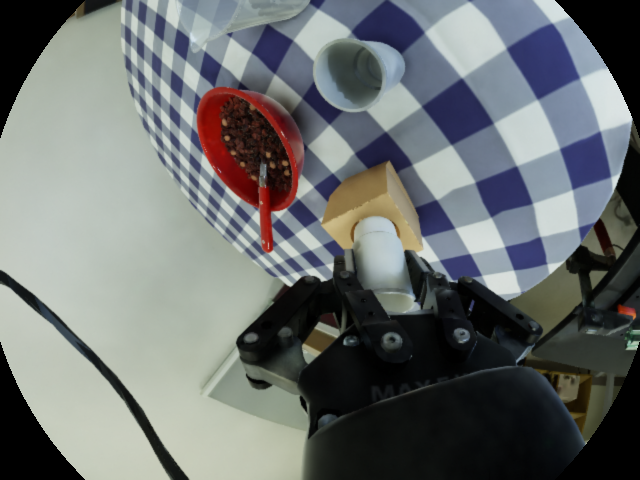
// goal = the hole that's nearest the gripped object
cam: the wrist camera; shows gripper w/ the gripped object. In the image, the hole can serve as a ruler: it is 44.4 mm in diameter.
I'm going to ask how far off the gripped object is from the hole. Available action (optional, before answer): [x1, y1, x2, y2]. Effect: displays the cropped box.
[280, 100, 490, 310]
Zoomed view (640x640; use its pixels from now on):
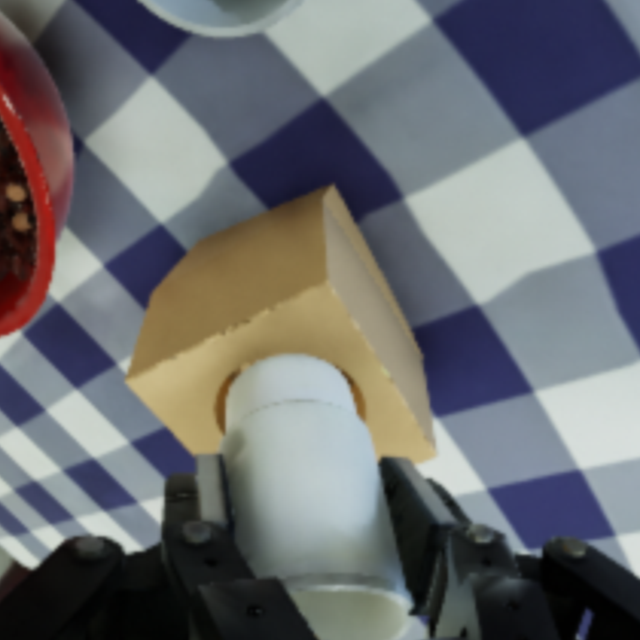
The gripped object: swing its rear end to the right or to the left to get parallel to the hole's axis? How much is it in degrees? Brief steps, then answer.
Leading end at (286, 389)
50 mm back along its center line: (305, 554)
If it were straight, that would be at (277, 538)
The difference has a component of 29.5 px to the right
At about 4.46 px/mm, that's 29.5 / 4.46 = 6.6 mm
Its rear end leans asin(6.6 / 50) = 8° that way, so its leading end points to the left
Answer: left, 8°
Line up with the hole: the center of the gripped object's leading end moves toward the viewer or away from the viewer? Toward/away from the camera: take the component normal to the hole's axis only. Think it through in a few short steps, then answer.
Leading end at (286, 389), hole at (290, 414)
Gap along the axis ≈ 6.5 mm
Pushed straight in, it lands at (287, 373)
Its miss has a component of 40.5 px toward the viewer
Scale that way ≈ 2.69 px/mm
Offset = 40.5 / 2.69 = 15.1 mm
Answer: away
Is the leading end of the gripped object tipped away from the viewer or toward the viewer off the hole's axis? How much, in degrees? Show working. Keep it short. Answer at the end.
If it were straight, the gripped object would be seen about 40° from end-on
It's seen about 48° from end-on
Its rear end leans 48 - 40 = 8° away from the viewer, so its leading end points toward the viewer
Answer: toward, 8°
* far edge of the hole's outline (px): (287, 467)
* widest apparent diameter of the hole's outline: 152 px
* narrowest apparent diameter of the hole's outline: 113 px
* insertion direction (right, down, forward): [0.20, -0.69, 0.70]
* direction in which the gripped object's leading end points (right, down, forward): [0.06, -0.78, 0.63]
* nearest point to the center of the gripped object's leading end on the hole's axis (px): (289, 430)
